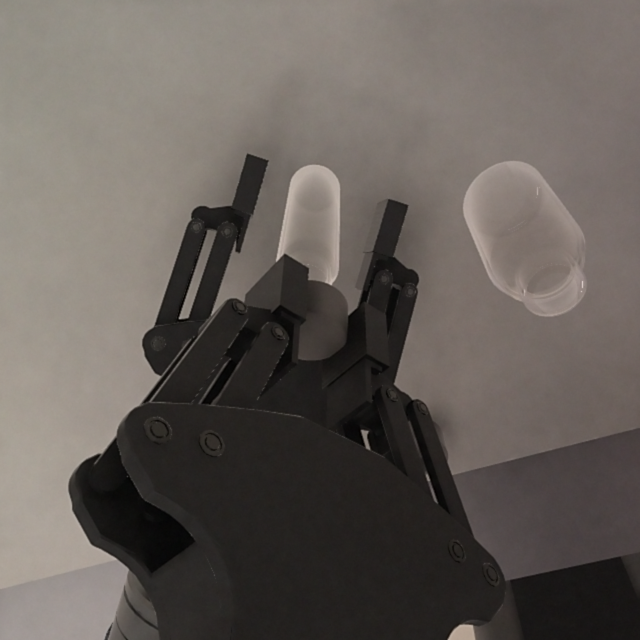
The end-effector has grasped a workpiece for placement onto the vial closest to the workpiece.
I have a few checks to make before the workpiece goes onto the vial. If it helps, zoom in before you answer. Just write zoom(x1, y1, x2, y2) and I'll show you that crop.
zoom(240, 200, 390, 350)
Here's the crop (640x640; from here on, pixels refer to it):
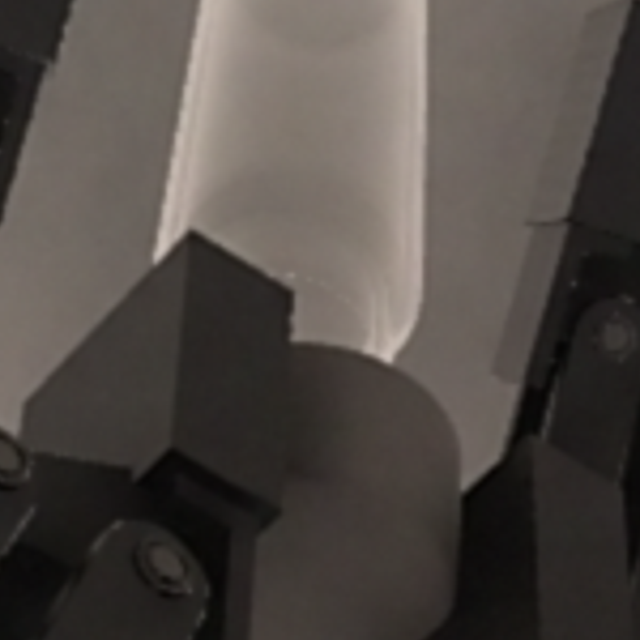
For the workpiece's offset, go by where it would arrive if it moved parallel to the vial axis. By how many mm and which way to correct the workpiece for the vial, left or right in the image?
2 mm left
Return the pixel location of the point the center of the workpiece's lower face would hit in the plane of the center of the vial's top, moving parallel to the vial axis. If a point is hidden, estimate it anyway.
x=314, y=313
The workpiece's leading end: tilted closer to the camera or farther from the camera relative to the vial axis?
Closer
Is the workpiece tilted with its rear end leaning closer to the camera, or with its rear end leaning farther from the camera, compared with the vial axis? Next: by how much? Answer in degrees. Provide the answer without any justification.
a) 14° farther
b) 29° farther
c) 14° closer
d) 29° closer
a
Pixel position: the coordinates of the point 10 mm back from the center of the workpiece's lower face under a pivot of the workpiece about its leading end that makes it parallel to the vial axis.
x=298, y=531
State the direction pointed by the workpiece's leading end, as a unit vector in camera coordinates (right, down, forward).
[0.06, -0.73, 0.68]
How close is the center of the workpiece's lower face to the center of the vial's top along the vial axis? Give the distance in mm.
18 mm
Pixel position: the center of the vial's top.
x=278, y=372
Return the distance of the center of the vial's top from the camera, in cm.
20.2 cm
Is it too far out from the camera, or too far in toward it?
Too far in toward the camera, 5 mm.
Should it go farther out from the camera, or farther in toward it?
Farther out from the camera, 5 mm.
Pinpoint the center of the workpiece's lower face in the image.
x=304, y=447
